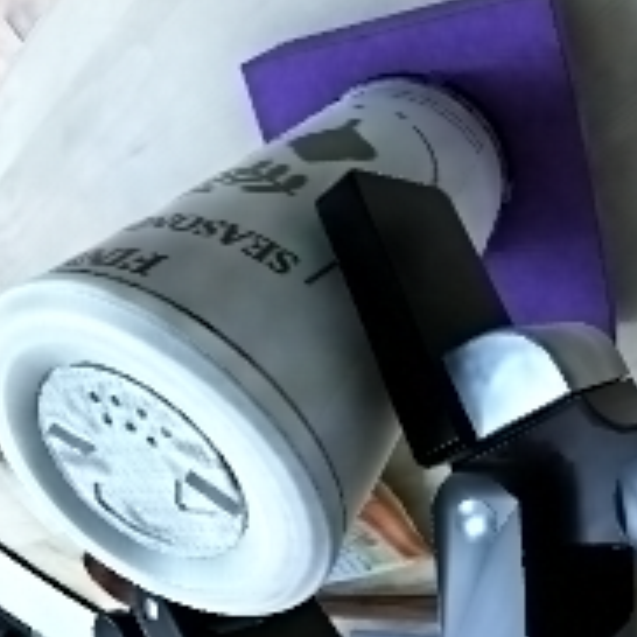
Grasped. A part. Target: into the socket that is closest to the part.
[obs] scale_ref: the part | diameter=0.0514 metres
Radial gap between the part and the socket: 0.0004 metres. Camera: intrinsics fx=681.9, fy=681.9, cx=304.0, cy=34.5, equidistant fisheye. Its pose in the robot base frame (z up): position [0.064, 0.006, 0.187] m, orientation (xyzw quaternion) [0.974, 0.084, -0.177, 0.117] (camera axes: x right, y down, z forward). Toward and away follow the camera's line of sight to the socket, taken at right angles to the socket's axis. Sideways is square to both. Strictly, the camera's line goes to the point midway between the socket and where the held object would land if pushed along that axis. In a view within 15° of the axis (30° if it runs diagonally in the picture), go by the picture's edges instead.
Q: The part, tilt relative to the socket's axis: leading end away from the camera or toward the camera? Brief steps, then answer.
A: Leading end at [403, 178]
50 mm back along its center line: [326, 267]
If it were straight, that would be at [337, 284]
The difference has a component of 8.3 px toward the camera
At about 4.39 px/mm, that's 8.3 / 4.39 = 1.9 mm
Its back end leans asin(1.9 / 50) = 2° that way, so its leading end points away from the camera
So: away

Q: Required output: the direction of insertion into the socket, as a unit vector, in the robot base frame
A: [0.00, 0.00, -1.00]

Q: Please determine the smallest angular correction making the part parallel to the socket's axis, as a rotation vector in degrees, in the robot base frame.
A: [3, 3, 0]

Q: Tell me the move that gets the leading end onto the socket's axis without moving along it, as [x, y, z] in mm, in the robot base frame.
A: [0.2, -0.8, 0.0]

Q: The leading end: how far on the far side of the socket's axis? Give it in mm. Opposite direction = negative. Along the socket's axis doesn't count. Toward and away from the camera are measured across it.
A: -0.7

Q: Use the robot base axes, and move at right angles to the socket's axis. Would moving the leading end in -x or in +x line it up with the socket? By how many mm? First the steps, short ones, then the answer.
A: Move right ≈ 0.5 mm, along [0.95, -0.30, 0.00]
Move away from the camera ≈ 0.7 mm, along [-0.30, -0.95, 0.00]
x: 0.5 × 0.95 + 0.7 × -0.3 = 0.3 mm
So: +x, 0.3 mm
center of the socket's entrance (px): [409, 171]
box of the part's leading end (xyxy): [307, 76, 507, 272]
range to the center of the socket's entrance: 17.4 cm
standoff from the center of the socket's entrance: 6.5 mm
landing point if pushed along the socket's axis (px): [409, 168]
